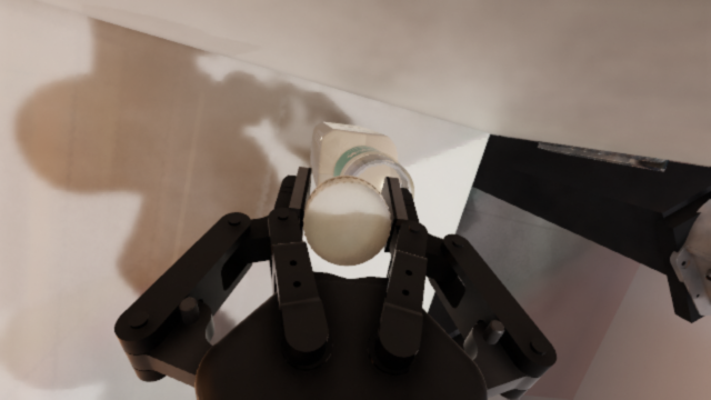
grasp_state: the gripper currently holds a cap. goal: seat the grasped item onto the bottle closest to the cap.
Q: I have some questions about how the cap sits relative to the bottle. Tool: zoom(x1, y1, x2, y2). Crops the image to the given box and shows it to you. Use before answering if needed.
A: zoom(230, 50, 480, 300)
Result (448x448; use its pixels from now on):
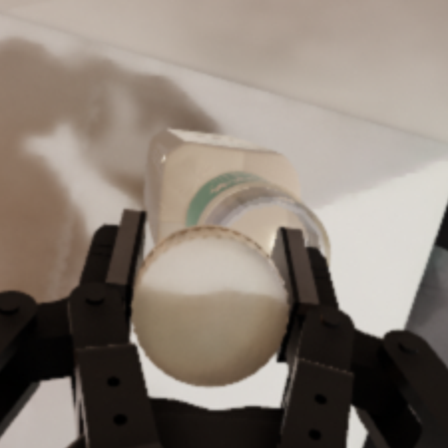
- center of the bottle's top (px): (270, 258)
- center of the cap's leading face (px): (207, 297)
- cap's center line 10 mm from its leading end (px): (209, 305)
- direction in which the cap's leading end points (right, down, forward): [-0.07, -0.18, 0.98]
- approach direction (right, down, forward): [-0.17, -0.27, 0.95]
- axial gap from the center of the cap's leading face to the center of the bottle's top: 14 mm
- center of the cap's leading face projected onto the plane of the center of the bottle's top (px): (201, 283)

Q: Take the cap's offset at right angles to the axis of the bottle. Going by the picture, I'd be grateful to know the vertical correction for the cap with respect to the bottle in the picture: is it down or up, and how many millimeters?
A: Up, 7 mm

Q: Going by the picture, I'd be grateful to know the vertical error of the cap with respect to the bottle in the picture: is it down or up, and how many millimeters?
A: Down, 7 mm

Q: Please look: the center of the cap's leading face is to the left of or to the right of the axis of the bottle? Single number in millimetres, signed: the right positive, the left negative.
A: -21

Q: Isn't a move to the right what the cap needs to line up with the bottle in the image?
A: Yes

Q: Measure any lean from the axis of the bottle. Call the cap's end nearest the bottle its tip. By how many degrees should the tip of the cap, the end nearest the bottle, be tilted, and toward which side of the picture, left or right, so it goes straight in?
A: 5.4° to the left

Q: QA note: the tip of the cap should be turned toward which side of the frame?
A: Left
